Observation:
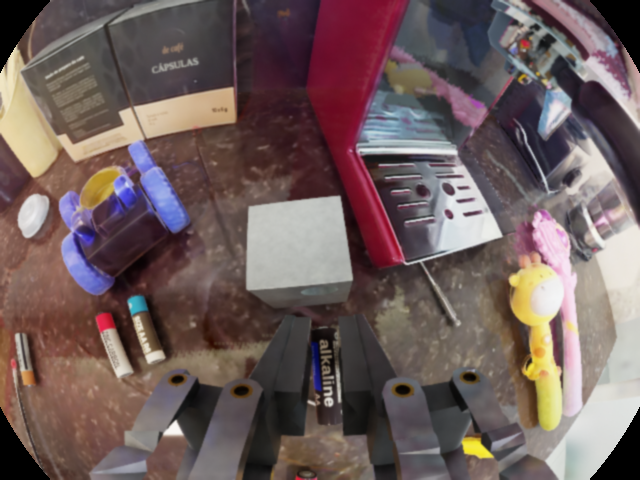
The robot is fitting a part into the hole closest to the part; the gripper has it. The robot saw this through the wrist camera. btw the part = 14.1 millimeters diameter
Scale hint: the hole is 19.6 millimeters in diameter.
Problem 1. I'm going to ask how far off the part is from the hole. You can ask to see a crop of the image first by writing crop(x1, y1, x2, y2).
crop(210, 240, 420, 450)
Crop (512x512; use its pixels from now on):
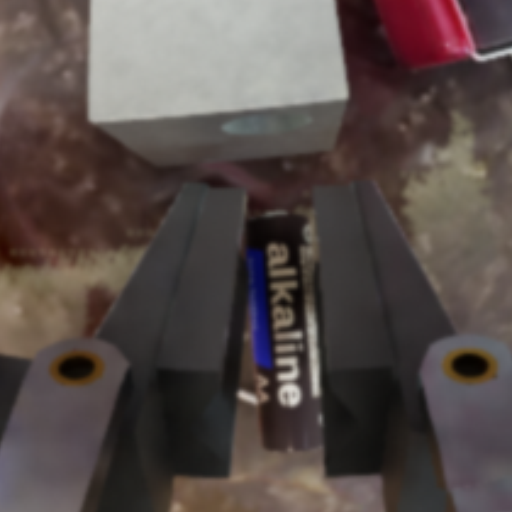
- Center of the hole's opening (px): (266, 124)
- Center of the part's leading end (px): (276, 213)
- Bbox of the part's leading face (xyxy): [244, 207, 308, 218]
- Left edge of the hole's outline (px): (222, 128)
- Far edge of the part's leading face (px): (276, 218)
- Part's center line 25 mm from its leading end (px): (286, 329)
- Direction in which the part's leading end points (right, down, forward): [-0.08, -0.87, 0.49]
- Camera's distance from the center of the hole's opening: 13.4 cm
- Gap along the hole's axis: 19.6 mm
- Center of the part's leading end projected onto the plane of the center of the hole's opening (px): (267, 124)
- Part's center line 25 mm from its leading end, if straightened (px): (287, 329)
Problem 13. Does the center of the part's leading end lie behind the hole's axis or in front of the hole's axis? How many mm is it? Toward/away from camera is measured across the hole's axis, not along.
Hard to tell from this view: somewhere between 6.0 mm in front and 5.0 mm behind. A closer look or another angle would help.
